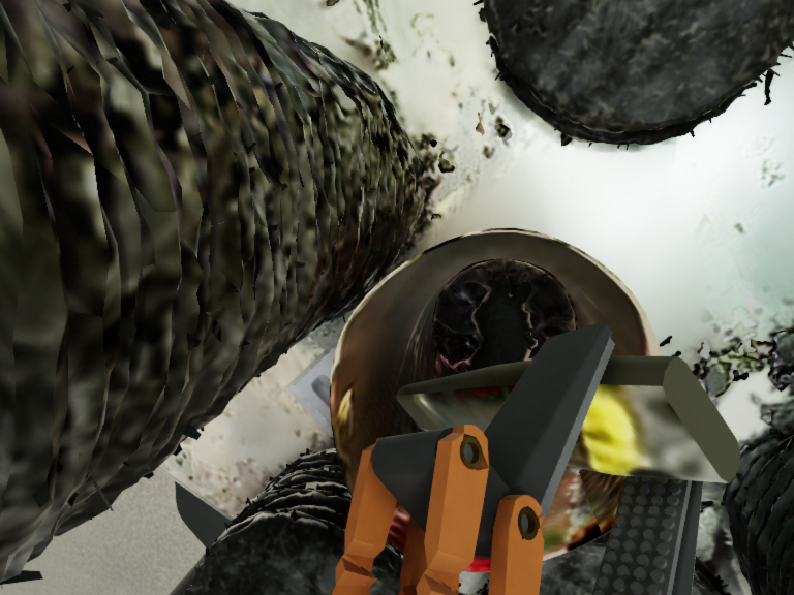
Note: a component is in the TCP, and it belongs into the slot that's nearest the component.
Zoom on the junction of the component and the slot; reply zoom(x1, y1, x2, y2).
zoom(210, 280, 520, 590)
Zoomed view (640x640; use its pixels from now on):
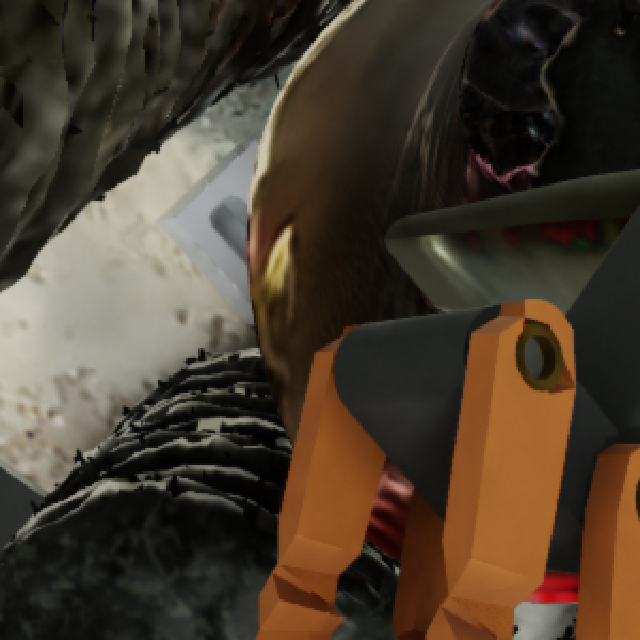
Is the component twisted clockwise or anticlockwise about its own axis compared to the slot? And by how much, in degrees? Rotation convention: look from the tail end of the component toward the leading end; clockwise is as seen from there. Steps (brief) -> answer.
Across its leading end, its midline runs from (411, 278) to (435, 250)
Matched to the slot, that would run from (411, 278) to (435, 250)
So it's rolled about 0°
So: 0°
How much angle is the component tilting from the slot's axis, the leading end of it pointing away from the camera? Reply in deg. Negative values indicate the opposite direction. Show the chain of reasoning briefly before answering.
Leading end at (423, 264)
50 mm back along its center line: (543, 269)
If it were straight, that would be at (525, 263)
The difference has a component of 17.6 px further from the camera
At about 3.93 px/mm, that's 17.6 / 3.93 = 4.5 mm
Its tail end leans asin(4.5 / 50) = 5° that way, so its leading end points nearer to the camera
So: -5
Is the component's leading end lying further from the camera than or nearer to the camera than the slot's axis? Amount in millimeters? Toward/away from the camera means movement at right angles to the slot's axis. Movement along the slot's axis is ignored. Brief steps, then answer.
Leading end at (423, 264), slot at (250, 238)
Gap along the axis ≈ 134.7 mm
Pushed straight in, it lands at (267, 266)
Its miss has a component of 16.6 px further from the camera
Scale that way ≈ 2.54 px/mm
Offset = 16.6 / 2.54 = 6.5 mm
So: further, 6.5 mm
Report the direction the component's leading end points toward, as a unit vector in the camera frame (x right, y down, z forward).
[-0.49, 0.17, 0.85]
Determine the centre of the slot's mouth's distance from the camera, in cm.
39.0 cm
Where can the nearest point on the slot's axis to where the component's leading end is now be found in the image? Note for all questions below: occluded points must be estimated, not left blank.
(398, 223)
